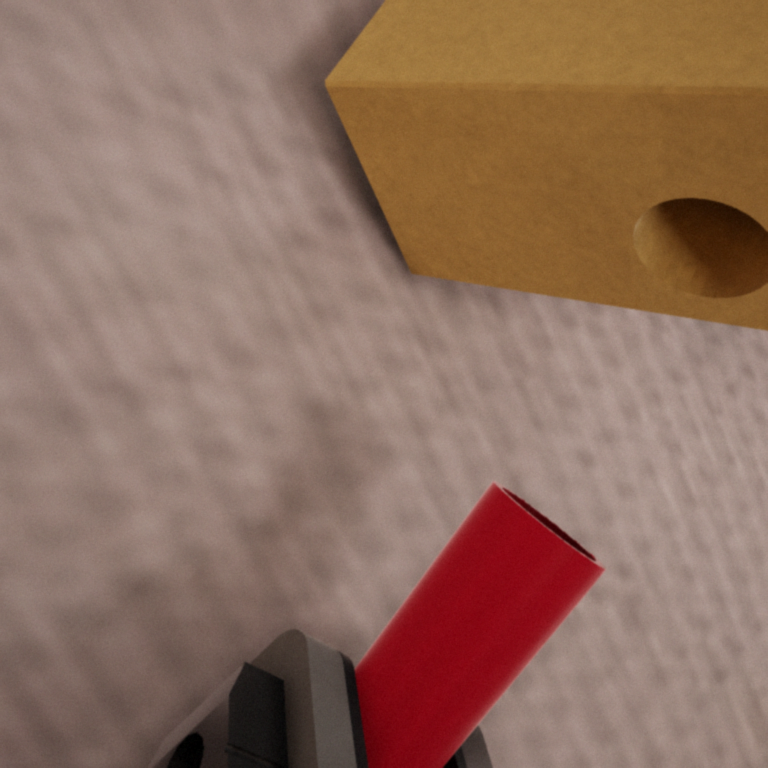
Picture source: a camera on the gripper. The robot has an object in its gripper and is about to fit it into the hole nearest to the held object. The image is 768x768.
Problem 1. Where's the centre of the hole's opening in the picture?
[702, 250]

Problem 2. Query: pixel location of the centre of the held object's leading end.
[548, 523]

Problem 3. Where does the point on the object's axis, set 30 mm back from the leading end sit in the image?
[381, 738]

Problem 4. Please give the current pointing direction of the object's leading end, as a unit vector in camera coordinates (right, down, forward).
[0.60, -0.80, -0.05]

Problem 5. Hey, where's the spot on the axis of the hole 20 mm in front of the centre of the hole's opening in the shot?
[646, 384]

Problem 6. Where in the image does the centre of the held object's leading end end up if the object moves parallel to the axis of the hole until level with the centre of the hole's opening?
[659, 272]

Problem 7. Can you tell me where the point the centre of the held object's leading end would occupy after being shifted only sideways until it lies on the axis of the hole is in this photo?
[590, 517]

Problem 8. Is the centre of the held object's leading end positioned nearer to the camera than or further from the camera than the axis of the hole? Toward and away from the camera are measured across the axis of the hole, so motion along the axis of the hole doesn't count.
Further

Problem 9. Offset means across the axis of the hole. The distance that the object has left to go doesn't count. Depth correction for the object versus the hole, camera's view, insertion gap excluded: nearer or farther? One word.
nearer

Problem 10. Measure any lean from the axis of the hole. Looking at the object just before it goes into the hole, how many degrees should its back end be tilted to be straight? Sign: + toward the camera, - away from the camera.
+24°

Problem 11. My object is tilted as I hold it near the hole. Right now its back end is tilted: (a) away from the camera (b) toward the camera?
a
